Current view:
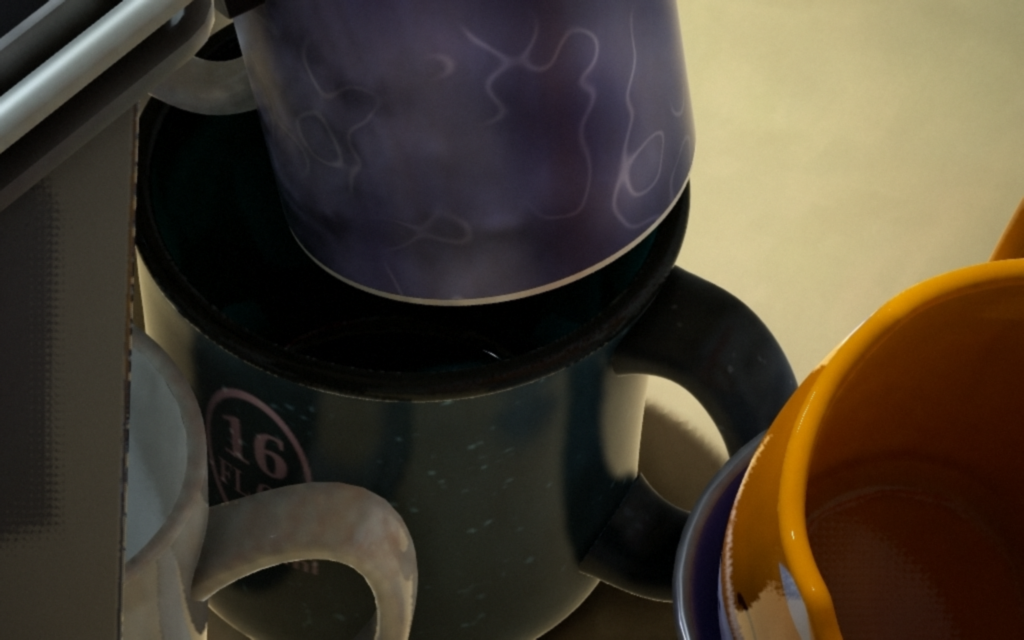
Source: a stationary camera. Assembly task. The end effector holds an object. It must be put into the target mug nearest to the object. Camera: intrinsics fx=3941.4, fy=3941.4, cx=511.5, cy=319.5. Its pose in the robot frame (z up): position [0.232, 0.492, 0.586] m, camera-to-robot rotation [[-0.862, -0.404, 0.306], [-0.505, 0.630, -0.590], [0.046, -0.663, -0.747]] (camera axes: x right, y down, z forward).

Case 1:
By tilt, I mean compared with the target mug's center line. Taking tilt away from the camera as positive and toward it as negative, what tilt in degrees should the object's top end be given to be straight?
-6°
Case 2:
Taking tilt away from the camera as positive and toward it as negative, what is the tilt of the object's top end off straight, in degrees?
+6°
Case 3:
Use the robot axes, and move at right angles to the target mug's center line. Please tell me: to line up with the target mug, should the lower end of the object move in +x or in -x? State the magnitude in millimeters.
15 mm +x
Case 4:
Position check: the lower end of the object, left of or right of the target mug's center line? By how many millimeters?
14 mm right
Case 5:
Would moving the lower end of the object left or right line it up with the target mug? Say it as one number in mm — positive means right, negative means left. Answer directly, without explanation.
-14
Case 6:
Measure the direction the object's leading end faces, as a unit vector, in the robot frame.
[-0.23, 0.00, -0.97]
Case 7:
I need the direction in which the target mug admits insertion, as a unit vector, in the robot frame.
[0.00, 0.00, -1.00]
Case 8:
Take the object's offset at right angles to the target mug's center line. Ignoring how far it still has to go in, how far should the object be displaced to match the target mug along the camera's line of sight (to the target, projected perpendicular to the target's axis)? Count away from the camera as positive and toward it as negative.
+7 mm
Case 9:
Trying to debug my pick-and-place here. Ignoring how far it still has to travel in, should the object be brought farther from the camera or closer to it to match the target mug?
Farther
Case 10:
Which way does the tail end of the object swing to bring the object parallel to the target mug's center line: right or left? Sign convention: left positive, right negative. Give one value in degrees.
-12
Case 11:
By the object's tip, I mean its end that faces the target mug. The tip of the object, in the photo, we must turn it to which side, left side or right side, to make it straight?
left
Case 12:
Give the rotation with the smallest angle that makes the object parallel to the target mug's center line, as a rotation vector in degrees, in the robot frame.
[0, -13, 0]
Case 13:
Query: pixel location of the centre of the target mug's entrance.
x=410, y=174
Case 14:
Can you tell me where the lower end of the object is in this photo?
x=488, y=165
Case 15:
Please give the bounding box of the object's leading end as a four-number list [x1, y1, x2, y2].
[283, 34, 696, 307]
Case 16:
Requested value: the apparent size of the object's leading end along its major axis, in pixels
416
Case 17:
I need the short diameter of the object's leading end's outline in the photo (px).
264
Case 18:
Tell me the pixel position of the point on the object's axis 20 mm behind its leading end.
x=470, y=79
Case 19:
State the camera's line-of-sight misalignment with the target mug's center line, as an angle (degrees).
44
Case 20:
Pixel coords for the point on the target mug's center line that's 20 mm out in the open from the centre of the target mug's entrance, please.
x=413, y=96
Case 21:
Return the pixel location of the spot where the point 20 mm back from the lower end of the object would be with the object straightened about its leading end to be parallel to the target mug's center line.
x=493, y=86
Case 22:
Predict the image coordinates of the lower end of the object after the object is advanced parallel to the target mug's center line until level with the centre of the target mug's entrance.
x=486, y=204
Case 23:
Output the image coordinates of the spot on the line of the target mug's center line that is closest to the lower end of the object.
x=412, y=135
